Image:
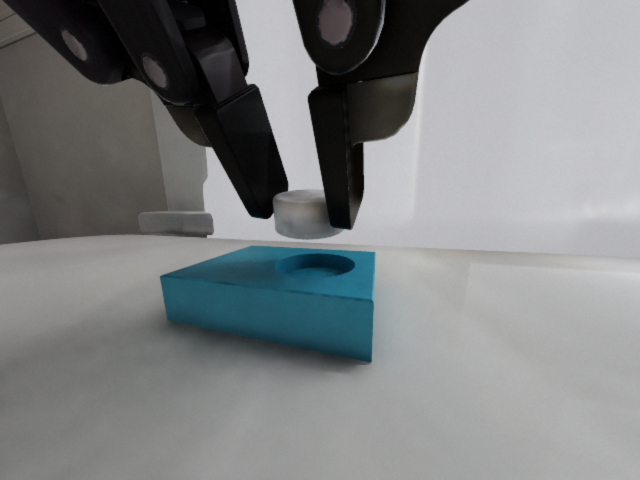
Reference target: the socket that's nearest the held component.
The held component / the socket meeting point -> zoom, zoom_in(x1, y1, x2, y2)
zoom_in(230, 160, 380, 310)
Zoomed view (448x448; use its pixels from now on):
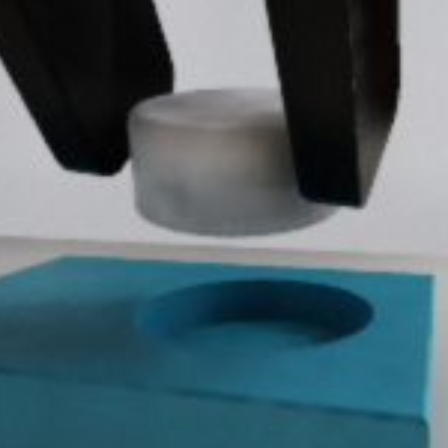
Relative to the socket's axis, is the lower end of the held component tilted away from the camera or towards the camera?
Away
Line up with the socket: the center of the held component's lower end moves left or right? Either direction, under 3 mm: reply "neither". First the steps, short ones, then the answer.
Lower end at [239, 195], socket at [254, 308]
Gap along the axis ≈ 15.9 mm
Pushed straight in, it lands at [242, 308]
Its miss has a component of 12.6 px left
Scale that way ≈ 7.1 px/mm
Offset = 12.6 / 7.1 = 1.8 mm
Answer: neither
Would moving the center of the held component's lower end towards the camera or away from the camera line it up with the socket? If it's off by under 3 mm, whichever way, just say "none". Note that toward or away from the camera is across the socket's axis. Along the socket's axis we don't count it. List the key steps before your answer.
Lower end at [239, 195], socket at [254, 308]
Gap along the axis ≈ 15.9 mm
Pushed straight in, it lands at [242, 308]
Its miss has a component of 0.2 px away from the camera
Scale that way ≈ 2.11 px/mm
Offset = 0.2 / 2.11 = 0.1 mm
Answer: none
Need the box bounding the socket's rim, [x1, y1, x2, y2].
[134, 279, 373, 352]
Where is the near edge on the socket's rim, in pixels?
[257, 352]
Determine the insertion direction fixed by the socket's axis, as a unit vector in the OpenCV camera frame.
[0.01, 0.98, 0.18]
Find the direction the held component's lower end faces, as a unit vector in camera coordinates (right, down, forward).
[0.01, 0.91, 0.41]
